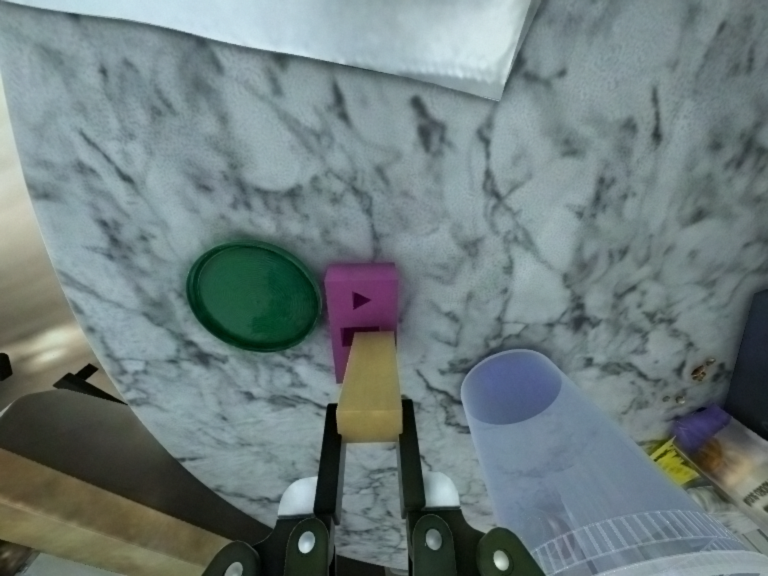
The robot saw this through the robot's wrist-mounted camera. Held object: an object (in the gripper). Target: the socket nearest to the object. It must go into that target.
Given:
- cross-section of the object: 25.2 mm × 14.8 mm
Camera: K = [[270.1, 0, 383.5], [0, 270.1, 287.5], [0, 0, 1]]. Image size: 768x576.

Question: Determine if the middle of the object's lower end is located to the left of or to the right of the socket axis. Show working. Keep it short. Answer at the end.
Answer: Leading end at [374, 341], socket at [360, 336]
Gap along the axis ≈ 5.4 mm
Pushed straight in, it lands at [374, 336]
Its miss has a component of 13.4 px right
Scale that way ≈ 1.51 px/mm
Offset = 13.4 / 1.51 = 8.9 mm
Answer: right
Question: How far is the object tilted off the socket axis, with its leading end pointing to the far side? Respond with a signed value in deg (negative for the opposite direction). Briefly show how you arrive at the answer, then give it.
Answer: If it were straight, the object would be seen about 40° from end-on
It's seen about 26° from end-on
Its back end leans 40 - 26 = 14° to the near side, so its leading end points to the far side
Answer: 14
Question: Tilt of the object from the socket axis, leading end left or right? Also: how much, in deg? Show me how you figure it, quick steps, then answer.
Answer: Leading end at [374, 341]
50 mm back along its center line: [372, 388]
If it were straight, that would be at [377, 408]
The difference has a component of 5.8 px left
At about 2.09 px/mm, that's 5.8 / 2.09 = 2.8 mm
Its back end leans asin(2.8 / 50) = 3° that way, so its leading end points right
Answer: right, 3 degrees
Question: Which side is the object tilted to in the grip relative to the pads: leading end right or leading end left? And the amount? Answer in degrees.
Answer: right, 2 degrees
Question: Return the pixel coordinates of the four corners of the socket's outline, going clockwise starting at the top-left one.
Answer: [340, 327], [380, 326], [380, 345], [342, 346]
